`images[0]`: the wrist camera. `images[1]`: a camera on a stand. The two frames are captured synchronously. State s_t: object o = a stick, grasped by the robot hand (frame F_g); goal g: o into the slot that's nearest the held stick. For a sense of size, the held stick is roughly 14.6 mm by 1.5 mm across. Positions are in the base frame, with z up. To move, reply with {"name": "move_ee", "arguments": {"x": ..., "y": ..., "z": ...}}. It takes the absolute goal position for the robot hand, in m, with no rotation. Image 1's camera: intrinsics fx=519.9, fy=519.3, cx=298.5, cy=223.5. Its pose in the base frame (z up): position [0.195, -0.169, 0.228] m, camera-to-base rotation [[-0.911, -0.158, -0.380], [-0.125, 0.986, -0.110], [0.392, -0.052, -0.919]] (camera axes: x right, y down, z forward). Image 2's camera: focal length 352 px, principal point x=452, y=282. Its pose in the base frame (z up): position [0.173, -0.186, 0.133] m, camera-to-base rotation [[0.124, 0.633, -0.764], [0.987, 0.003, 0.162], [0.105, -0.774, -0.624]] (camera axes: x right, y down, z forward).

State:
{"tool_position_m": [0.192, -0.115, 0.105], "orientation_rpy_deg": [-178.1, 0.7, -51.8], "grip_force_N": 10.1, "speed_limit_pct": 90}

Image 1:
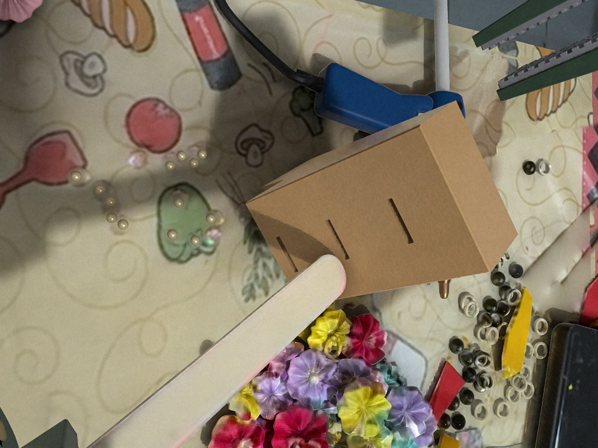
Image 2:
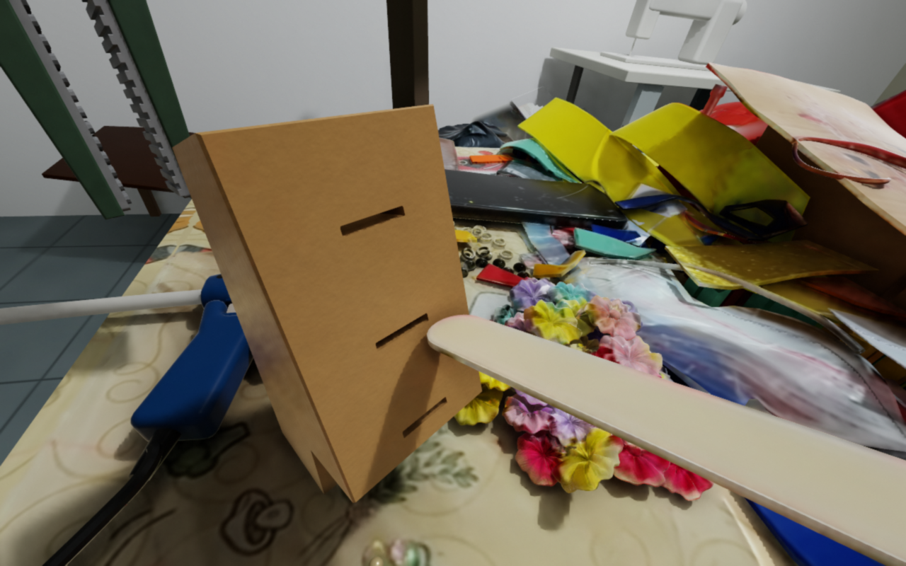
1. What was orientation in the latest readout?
[-178.1, 0.7, -51.8]
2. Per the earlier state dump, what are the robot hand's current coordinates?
[0.192, -0.115, 0.105]
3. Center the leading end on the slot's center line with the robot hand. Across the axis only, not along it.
{"name": "move_ee", "arguments": {"x": 0.197, "y": -0.122, "z": 0.107}}
